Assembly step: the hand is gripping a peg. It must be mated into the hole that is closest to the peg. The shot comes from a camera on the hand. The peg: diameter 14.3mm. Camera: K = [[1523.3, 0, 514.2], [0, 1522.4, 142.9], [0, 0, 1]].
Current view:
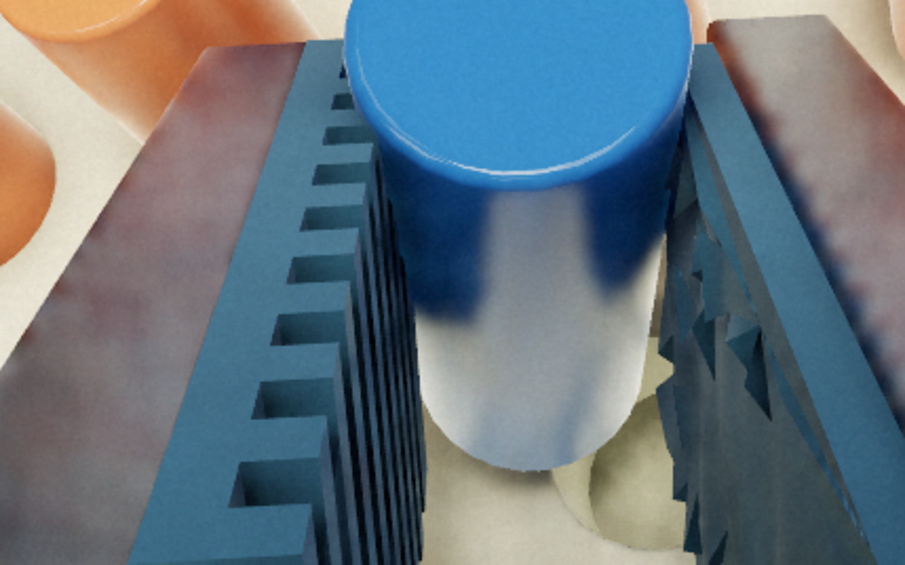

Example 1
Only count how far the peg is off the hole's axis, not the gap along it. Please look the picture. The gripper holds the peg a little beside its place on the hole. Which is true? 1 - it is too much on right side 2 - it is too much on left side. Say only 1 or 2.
2
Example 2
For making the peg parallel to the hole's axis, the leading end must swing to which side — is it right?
Yes
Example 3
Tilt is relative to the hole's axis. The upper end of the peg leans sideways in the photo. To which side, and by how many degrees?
Right, 14°
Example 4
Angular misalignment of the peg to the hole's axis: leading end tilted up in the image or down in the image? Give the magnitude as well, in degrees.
Down, 1°
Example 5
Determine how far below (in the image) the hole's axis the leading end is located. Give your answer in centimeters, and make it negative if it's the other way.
-0.4
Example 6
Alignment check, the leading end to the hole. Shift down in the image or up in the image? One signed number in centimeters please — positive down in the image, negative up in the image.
+0.4
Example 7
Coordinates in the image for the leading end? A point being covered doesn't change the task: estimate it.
(530, 363)
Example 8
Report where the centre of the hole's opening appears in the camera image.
(653, 437)
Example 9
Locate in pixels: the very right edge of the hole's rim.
(763, 429)
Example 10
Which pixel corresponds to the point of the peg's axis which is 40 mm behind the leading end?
(517, 30)
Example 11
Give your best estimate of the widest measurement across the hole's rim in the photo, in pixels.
220 px
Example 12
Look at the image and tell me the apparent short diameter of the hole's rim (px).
208 px
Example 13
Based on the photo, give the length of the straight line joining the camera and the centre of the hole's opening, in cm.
10.0 cm
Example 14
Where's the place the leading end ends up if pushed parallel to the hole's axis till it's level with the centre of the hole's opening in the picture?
(545, 382)
